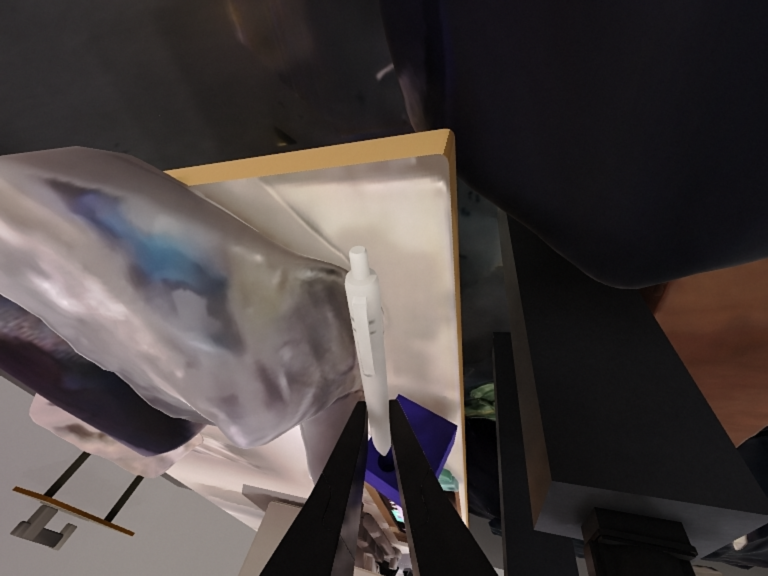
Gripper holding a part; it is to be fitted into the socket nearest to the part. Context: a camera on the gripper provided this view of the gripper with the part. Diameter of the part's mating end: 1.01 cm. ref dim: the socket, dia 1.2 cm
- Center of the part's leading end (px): (384, 455)
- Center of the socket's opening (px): (387, 461)
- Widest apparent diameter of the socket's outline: 22 px
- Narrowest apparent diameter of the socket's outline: 20 px
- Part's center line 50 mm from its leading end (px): (378, 413)
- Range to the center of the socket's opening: 20.6 cm
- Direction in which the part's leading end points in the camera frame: [0.05, 0.75, 0.66]
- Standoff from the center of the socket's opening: 0.83 cm
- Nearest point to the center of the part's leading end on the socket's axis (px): (387, 455)
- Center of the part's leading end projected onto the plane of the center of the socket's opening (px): (385, 461)
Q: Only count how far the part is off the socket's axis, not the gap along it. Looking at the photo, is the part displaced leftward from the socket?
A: Yes
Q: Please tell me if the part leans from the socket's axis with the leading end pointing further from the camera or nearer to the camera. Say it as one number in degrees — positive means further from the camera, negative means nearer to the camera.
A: 1
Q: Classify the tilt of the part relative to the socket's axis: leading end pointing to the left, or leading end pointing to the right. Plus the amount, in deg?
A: 0°
